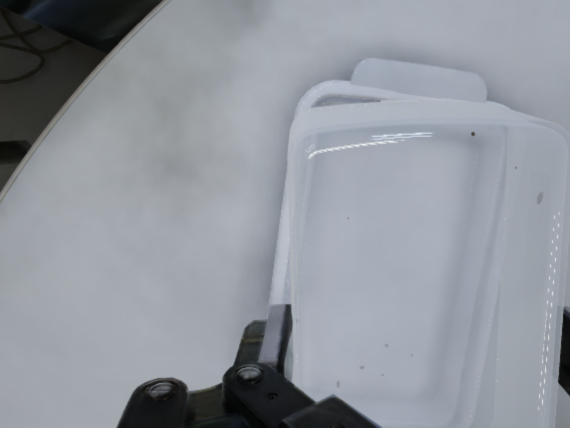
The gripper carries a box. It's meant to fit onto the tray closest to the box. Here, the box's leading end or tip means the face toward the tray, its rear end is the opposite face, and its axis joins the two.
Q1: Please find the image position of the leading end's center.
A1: (396, 280)
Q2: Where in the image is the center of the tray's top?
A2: (389, 274)
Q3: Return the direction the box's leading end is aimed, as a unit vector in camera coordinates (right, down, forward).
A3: [0.08, -0.17, 0.98]
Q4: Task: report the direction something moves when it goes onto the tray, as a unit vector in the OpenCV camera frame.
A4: [-0.03, -0.12, 0.99]
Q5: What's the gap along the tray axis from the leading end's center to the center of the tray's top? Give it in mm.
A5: 9.5 mm
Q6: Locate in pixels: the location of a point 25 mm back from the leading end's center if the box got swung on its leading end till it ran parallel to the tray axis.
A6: (414, 302)
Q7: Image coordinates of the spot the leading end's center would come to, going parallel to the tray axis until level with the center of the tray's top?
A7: (391, 273)
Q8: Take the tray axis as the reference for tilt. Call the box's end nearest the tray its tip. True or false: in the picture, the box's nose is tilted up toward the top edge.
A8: True
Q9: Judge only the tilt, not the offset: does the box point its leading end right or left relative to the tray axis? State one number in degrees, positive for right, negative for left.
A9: 6.6
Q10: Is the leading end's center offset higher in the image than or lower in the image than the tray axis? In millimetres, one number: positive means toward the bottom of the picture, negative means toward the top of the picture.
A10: -0.3
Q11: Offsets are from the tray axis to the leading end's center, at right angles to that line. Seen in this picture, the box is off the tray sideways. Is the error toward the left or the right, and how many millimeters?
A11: Toward the right, 0.8 mm
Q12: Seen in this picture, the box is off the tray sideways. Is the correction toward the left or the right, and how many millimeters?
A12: Toward the left, 0.8 mm
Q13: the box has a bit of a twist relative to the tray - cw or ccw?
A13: ccw
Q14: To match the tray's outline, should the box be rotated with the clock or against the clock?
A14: with
